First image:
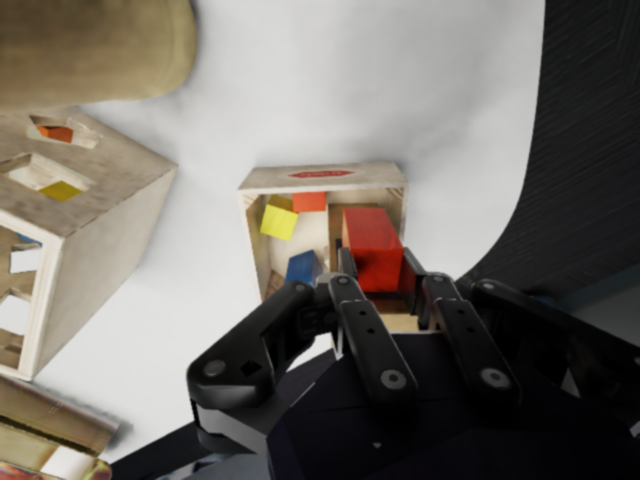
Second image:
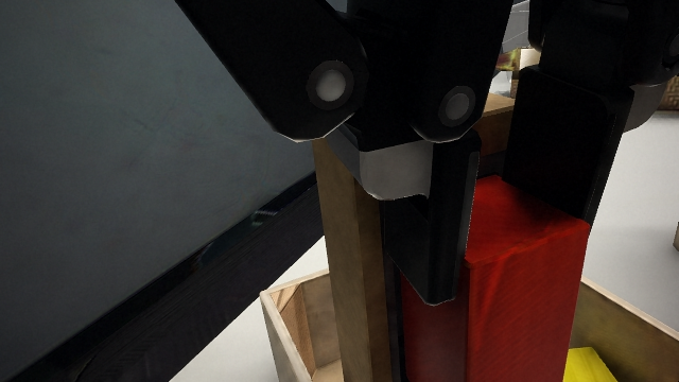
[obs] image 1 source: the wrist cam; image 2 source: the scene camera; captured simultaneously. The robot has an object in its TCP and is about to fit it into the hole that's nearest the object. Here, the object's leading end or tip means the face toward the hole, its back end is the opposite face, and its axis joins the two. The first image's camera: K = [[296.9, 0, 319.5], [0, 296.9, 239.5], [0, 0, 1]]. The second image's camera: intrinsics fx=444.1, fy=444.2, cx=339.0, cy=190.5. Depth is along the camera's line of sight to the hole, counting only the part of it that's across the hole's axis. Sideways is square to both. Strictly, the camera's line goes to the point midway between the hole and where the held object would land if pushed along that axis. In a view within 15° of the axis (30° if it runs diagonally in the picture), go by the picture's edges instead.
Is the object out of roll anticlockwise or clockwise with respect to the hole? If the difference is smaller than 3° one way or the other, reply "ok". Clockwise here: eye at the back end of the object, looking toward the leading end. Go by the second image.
ok

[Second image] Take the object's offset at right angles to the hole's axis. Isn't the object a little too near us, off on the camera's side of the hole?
Yes

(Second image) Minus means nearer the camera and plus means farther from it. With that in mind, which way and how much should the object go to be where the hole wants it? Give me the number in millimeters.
+1.8 mm

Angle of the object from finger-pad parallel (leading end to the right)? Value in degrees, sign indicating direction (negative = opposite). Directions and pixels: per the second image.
0

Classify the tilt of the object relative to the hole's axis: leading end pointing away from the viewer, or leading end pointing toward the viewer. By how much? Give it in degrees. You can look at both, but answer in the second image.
0°

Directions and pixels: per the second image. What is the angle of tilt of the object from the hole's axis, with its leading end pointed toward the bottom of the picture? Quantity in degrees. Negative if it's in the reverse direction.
-2

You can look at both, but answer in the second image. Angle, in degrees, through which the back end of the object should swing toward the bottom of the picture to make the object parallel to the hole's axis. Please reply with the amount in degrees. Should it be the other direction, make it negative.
-2

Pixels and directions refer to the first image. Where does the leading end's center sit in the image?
(366,265)

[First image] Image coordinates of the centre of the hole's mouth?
(365,264)

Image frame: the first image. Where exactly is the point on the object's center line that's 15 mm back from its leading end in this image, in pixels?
(368,245)

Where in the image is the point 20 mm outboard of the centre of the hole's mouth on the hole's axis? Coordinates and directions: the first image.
(366,237)

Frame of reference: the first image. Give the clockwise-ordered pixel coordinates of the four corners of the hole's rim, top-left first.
(339,242), (381,241), (399,293), (343,294)

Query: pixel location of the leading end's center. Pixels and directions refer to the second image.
(446,281)

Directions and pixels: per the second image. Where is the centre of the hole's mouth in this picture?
(446,285)

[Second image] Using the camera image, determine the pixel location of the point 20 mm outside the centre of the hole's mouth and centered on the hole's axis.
(496,331)

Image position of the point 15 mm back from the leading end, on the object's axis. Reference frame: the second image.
(481,315)

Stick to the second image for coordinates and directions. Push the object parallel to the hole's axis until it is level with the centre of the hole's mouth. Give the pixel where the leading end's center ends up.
(444,279)

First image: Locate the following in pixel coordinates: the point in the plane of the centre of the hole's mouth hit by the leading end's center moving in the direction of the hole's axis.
(366,265)

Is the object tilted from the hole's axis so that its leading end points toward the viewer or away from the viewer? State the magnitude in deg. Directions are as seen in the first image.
1° toward

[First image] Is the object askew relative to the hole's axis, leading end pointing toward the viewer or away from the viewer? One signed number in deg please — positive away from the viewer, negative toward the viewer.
-1
